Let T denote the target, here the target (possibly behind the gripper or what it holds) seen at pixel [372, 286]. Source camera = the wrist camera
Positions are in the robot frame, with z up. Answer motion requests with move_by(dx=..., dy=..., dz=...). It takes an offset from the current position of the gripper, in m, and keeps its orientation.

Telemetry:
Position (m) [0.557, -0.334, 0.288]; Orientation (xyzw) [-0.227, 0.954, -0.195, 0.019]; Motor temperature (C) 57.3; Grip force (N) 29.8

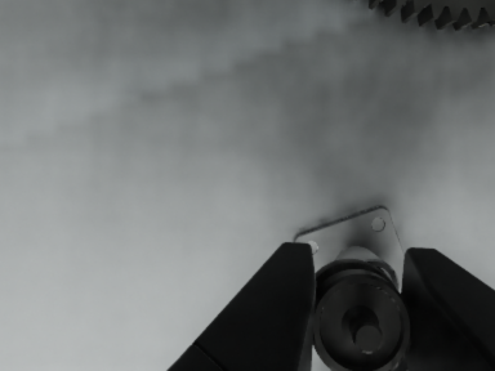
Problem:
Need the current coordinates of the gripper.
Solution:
[0.557, -0.334, 0.288]
